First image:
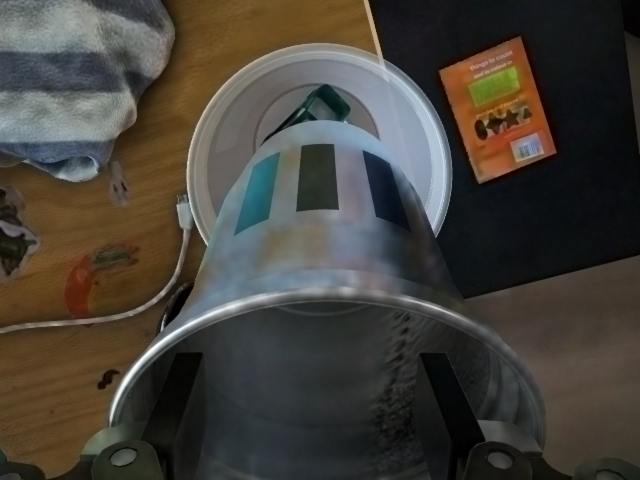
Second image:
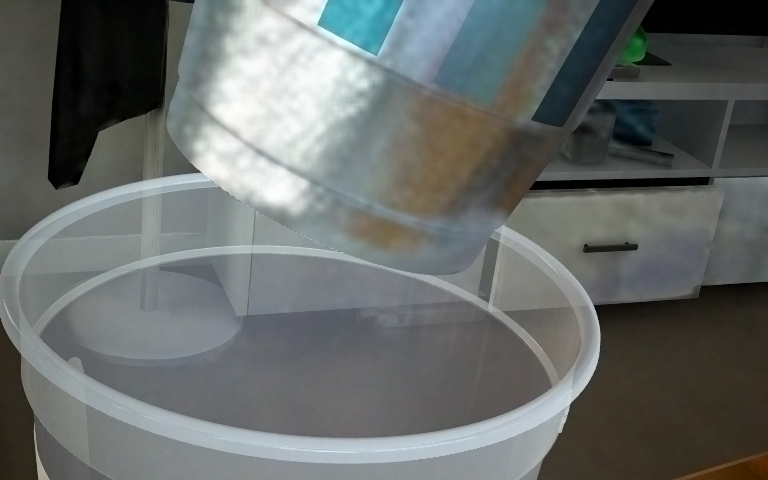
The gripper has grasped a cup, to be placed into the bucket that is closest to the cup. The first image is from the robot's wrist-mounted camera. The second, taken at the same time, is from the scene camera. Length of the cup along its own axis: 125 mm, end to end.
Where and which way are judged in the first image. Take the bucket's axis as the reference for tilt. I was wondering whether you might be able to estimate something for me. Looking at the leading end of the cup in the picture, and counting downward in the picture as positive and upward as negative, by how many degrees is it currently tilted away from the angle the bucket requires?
-18°

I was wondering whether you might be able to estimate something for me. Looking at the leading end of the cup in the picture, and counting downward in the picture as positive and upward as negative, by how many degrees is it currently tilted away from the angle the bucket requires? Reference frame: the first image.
-18°

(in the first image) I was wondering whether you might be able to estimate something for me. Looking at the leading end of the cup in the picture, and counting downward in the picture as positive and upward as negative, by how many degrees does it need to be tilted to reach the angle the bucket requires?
+18°

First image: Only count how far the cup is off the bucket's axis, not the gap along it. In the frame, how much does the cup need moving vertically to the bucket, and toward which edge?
1.4 mm, toward the top edge
